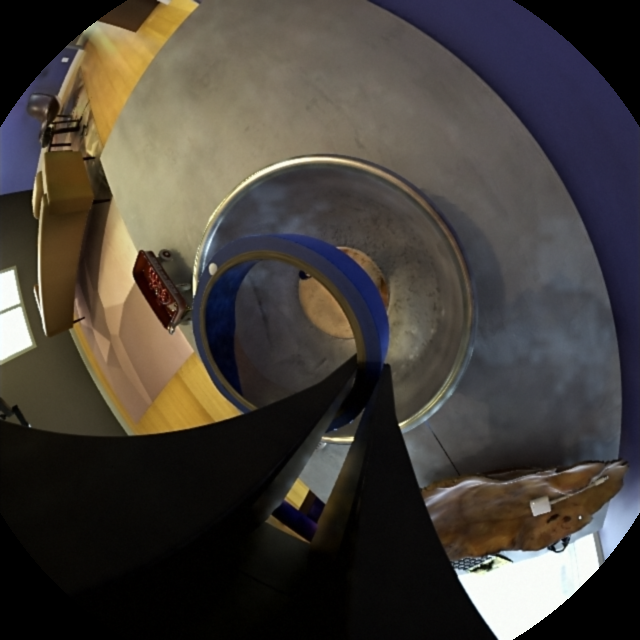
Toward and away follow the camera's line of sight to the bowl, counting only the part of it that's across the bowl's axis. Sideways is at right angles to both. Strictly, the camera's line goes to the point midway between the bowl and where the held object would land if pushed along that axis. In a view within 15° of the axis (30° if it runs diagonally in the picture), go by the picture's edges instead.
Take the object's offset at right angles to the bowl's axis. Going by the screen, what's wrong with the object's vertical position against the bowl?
It's high
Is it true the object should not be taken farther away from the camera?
No
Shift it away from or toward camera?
Away
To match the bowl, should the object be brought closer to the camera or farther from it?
Farther
